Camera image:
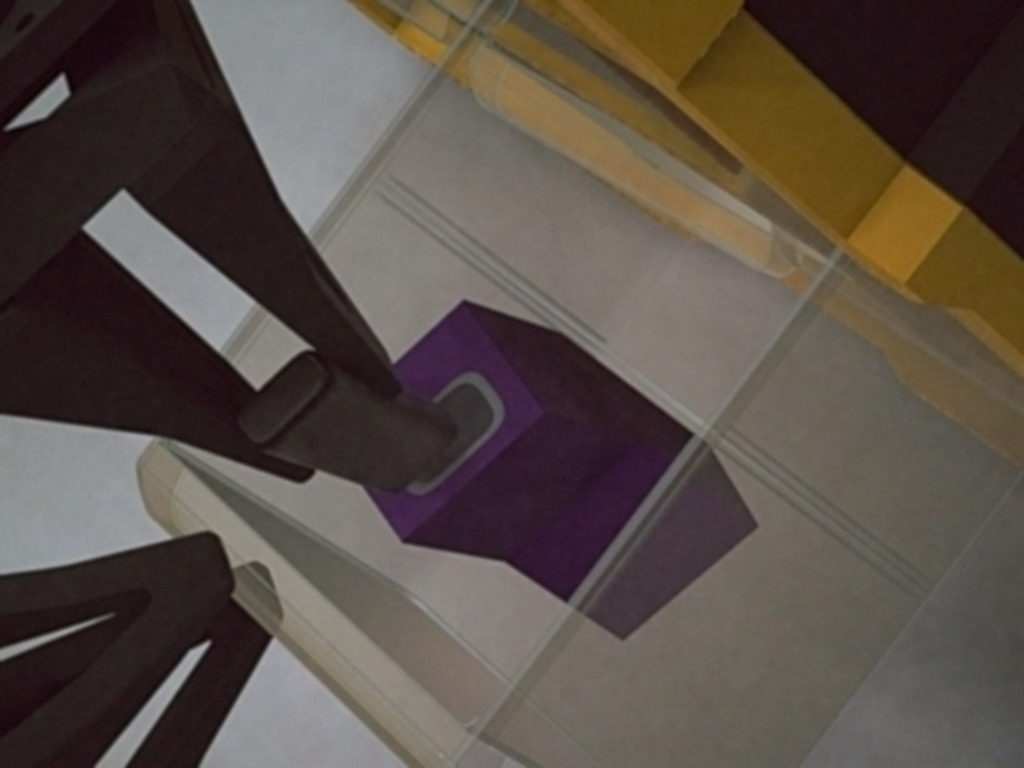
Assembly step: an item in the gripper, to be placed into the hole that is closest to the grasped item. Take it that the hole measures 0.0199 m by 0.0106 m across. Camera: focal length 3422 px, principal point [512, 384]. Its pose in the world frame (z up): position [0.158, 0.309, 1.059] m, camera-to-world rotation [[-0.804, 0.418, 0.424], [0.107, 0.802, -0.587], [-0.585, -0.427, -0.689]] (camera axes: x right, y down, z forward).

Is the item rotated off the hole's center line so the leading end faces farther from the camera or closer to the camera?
Farther
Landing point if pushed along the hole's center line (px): [431, 453]
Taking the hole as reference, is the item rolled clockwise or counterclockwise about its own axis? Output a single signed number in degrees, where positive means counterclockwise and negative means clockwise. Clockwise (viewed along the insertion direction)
2
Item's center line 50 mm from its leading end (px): [303, 406]
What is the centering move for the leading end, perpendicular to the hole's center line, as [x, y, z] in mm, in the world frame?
[-3.8, -2.3, 0.6]
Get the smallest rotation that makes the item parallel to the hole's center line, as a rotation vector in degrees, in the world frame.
[0, 5, -2]
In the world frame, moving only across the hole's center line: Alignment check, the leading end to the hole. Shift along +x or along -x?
-x
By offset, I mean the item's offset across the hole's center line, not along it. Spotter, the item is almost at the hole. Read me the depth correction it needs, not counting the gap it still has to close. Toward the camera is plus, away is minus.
+2 mm
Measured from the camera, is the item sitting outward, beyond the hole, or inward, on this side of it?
Outward
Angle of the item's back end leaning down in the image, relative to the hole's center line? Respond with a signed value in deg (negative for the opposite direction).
-3
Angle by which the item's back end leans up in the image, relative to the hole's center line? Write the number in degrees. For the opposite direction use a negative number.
3
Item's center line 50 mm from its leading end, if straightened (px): [279, 417]
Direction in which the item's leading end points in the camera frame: [0.34, 0.16, 0.93]
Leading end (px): [416, 450]
